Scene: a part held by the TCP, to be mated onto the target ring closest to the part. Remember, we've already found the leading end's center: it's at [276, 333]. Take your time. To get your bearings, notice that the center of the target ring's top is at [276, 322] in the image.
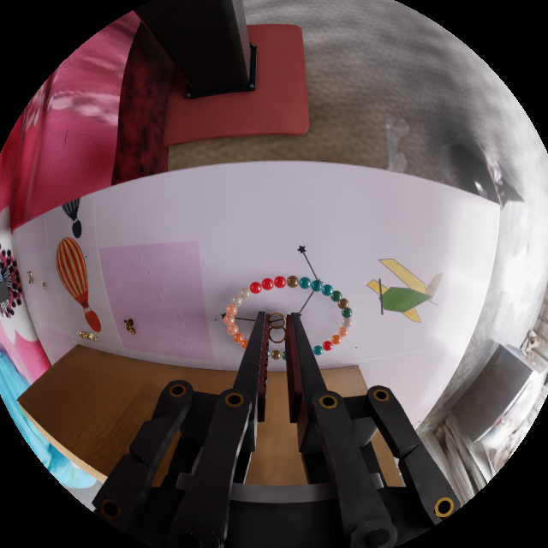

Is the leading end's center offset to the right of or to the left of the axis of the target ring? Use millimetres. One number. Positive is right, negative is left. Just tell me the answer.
-0.1
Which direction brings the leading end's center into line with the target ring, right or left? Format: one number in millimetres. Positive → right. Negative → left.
0.1
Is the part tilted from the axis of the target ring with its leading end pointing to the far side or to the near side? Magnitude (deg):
Far side, 22°
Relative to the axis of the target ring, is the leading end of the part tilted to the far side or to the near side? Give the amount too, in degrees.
Far side, 22°
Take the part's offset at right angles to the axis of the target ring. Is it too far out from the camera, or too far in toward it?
Too far out from the camera, 6.5 mm.
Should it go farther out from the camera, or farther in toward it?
Farther in toward the camera, 6.5 mm.
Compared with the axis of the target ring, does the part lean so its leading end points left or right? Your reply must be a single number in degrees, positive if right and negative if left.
-1
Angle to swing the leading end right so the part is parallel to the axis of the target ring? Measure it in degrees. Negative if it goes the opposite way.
1
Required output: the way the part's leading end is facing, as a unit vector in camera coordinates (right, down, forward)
[-0.01, 0.10, 0.99]
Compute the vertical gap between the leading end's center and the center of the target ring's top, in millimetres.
4.9 mm
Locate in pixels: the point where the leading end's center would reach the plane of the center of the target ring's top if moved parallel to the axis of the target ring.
[276, 330]
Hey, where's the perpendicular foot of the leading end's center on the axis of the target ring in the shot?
[276, 325]
